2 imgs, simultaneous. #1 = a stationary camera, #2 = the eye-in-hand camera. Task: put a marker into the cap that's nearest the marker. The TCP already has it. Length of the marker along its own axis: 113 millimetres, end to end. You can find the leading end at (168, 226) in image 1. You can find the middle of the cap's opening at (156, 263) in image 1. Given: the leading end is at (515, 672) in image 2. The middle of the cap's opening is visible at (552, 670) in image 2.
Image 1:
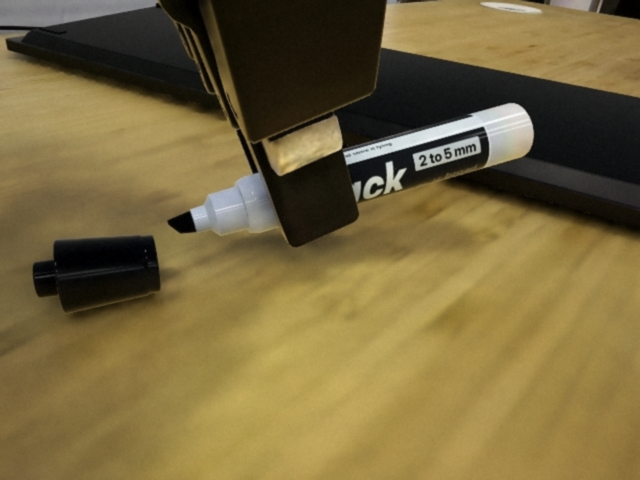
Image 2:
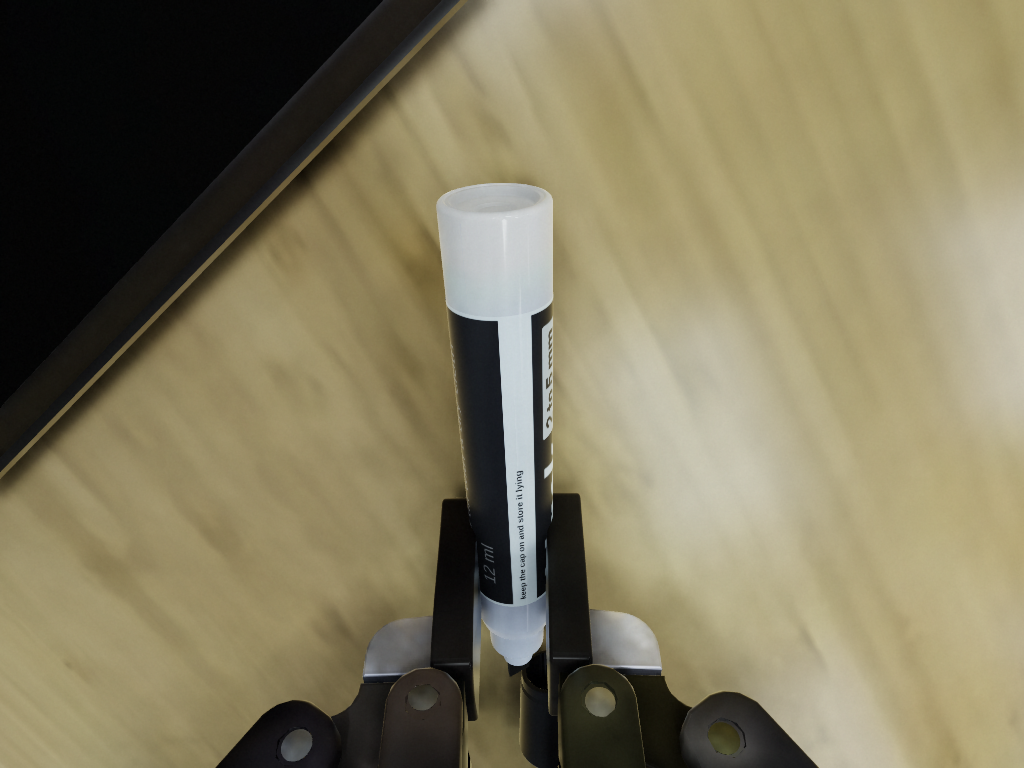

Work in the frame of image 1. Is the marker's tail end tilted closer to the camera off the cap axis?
yes
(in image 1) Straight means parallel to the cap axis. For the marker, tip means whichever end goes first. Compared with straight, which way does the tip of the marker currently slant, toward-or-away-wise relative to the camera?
Away from the camera
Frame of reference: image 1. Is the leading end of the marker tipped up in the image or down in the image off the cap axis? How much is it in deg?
9.1° down
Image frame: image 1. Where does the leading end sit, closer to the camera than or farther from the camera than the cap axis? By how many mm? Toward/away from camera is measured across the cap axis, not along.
4.6 mm farther
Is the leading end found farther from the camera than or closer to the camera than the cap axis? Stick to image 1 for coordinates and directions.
farther
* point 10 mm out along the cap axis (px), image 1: (195, 257)
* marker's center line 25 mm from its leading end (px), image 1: (255, 201)
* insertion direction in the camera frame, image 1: [-0.92, 0.13, -0.36]
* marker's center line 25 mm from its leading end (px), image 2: (511, 599)
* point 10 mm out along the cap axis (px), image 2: (550, 637)
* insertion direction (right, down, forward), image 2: [0.05, 0.94, 0.34]
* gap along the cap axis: 4.7 mm
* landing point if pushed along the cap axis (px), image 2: (516, 688)
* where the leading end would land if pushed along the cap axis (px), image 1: (150, 228)
